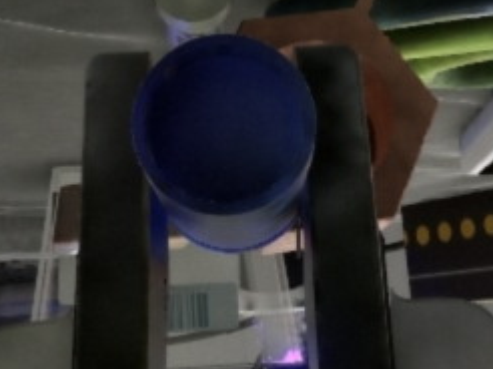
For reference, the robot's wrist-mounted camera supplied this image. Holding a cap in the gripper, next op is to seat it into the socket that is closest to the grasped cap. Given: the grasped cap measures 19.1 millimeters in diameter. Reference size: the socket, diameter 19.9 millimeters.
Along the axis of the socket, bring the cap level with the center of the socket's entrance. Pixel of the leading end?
(233, 178)
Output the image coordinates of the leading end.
(233, 174)
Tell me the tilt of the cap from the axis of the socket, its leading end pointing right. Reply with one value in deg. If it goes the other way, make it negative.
1.1
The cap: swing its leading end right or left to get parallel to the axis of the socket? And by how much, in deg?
Left, 1.1°
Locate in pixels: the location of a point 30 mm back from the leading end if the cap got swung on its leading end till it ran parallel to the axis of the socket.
(232, 133)
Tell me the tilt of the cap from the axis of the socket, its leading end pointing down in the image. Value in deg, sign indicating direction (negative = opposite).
0.4
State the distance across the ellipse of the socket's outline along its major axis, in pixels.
157 px
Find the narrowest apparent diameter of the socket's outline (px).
153 px
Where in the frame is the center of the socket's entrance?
(317, 116)
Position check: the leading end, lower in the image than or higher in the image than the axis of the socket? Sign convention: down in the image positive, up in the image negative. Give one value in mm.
7.8
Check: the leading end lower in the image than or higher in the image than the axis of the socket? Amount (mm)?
Lower, 7.8 mm
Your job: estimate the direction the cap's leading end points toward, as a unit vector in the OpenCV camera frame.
[-0.04, 0.31, 0.95]
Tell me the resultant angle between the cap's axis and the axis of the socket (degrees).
1.1°
